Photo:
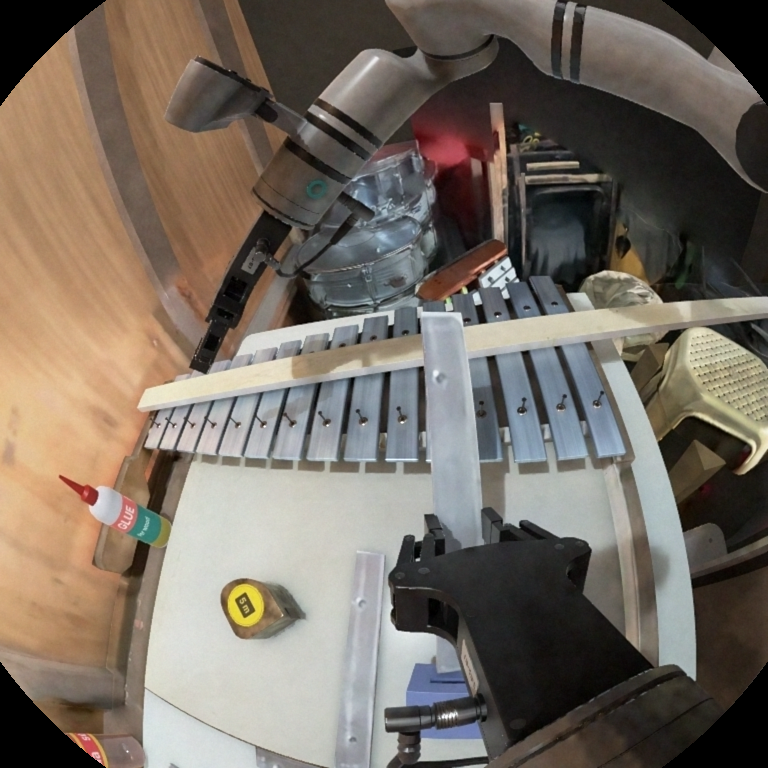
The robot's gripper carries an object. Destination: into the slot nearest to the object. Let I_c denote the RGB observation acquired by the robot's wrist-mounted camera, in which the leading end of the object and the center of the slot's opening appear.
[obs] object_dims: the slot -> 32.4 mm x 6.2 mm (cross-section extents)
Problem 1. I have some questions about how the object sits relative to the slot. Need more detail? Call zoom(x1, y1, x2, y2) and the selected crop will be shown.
zoom(400, 640, 500, 740)
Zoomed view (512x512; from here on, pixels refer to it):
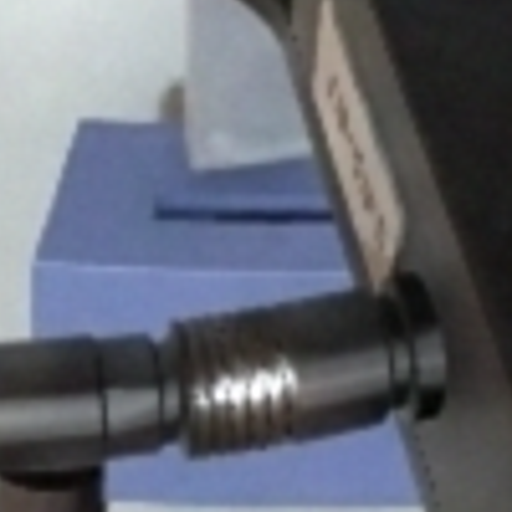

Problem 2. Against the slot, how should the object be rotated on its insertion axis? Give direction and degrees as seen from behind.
Clockwise 16°

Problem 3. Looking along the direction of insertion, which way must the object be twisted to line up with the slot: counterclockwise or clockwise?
clockwise

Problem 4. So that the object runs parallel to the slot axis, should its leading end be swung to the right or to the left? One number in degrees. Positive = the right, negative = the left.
-1

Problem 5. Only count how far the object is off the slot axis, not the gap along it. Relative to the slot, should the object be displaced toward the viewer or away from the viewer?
Toward the viewer

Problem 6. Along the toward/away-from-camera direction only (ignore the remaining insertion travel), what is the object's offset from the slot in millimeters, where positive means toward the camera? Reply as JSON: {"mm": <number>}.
{"mm": -7.9}

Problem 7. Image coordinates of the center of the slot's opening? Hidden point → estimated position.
(280, 209)

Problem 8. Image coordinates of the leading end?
(309, 151)

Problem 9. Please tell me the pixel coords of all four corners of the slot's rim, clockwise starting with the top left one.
(156, 194), (408, 193), (409, 220), (150, 220)

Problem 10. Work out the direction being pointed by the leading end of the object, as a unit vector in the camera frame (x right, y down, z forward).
[0.05, 0.97, -0.24]

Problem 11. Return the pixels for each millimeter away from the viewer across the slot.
4.3

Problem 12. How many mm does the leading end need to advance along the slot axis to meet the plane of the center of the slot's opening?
4.5 mm

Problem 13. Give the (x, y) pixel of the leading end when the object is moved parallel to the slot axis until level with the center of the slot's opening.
(307, 175)

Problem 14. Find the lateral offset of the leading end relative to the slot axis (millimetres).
8.5
